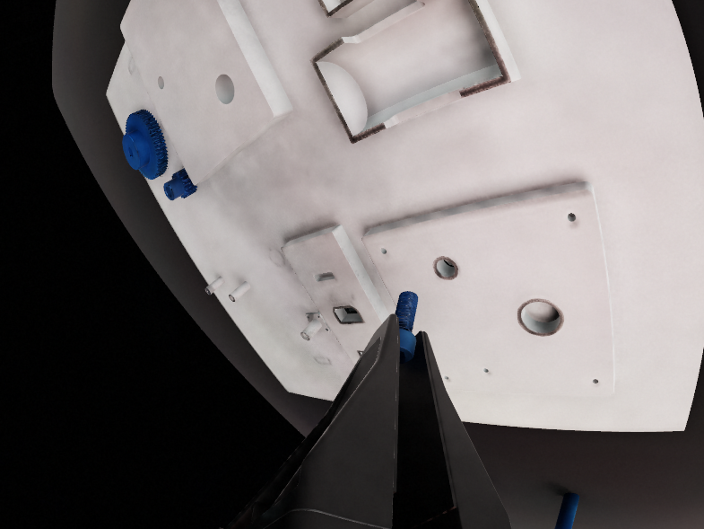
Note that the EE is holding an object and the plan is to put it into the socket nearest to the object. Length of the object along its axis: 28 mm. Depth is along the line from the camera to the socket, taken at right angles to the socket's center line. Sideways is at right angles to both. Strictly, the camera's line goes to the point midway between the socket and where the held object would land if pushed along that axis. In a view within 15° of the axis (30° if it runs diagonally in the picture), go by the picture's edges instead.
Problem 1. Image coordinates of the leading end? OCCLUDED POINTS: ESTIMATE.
(408,297)
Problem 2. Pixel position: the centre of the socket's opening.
(445,268)
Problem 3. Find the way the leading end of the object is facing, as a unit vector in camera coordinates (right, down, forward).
[0.18, -0.75, 0.63]
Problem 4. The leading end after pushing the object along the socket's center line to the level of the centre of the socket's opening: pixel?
(433,263)
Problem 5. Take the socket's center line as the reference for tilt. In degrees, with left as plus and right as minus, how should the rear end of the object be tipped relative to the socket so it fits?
+18°
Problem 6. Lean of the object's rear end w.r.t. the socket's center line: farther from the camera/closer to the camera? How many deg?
farther, 1°
